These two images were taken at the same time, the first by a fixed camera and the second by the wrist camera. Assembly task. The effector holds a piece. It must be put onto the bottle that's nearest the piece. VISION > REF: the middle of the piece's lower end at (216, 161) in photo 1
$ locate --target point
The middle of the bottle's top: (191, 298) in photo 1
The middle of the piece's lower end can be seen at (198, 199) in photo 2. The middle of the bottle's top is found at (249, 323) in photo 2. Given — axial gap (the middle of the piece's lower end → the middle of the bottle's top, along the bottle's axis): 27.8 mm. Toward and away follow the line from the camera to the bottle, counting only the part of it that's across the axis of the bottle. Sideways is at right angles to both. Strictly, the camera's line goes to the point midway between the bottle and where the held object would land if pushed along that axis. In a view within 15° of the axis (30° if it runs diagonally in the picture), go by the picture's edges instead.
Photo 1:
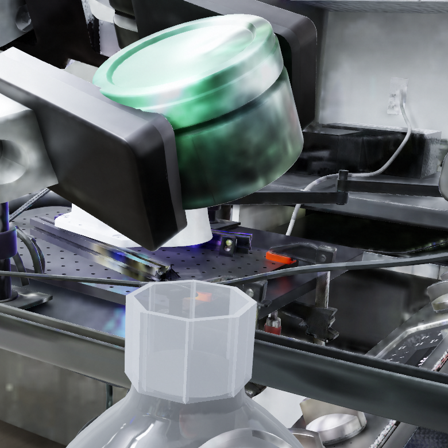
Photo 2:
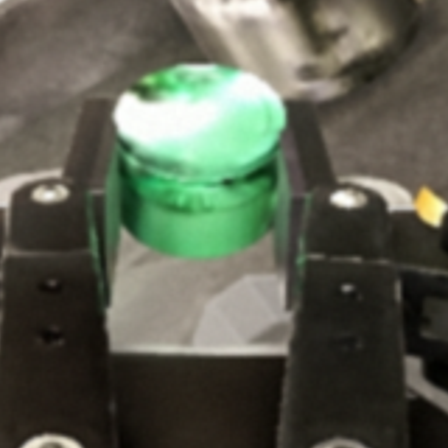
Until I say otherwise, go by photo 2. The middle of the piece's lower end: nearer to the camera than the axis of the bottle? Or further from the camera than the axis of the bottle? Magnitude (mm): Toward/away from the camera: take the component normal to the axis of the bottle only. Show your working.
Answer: Photo 2: bottom at (198, 199), bottle at (249, 323)
Photo 1: bottom at (216, 161), bottle at (191, 298)
Let g be the gap along the axis, d the offset away from photo 2's camera, and s the offset to the right in photo 2
s ≈ 6.2 mm
In photo 2 it looks 23.6 mm out along the axis: 0.7 g + 0.72 d - 0.02 s = 23.6
In photo 1 it looks 23.8 mm out along the axis: 0.95 g - 0.12 d - 0.3 s = 23.8
Solving: g = 27.8 mm, d = 6.0 mm
Answer: further, 6.0 mm
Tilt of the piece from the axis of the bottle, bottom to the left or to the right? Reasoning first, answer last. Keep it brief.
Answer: Bottom at (198, 199)
10 mm back along its center line: (198, 158)
If it were straight, that would be at (172, 163)
The difference has a component of 23.6 px to the right
At about 5.66 px/mm, that's 23.6 / 5.66 = 4.2 mm
Its back end leans asin(4.2 / 10) = 25° that way, so its bottom points to the left
Answer: left
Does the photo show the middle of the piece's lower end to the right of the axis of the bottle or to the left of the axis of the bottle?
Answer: right
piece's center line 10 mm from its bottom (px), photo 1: (199, 108)
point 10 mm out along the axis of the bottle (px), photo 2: (226, 294)
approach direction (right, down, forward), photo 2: [0.47, 0.72, 0.51]
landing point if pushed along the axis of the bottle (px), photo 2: (261, 286)
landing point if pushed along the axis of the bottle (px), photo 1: (209, 313)
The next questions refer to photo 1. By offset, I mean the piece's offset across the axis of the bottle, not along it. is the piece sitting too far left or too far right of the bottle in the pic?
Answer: too far right
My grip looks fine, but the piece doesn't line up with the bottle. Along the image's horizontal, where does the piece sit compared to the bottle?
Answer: To the right of it.
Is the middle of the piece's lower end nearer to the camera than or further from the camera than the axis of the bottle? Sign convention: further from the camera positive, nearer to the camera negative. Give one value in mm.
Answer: -8.0
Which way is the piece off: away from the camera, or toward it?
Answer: toward
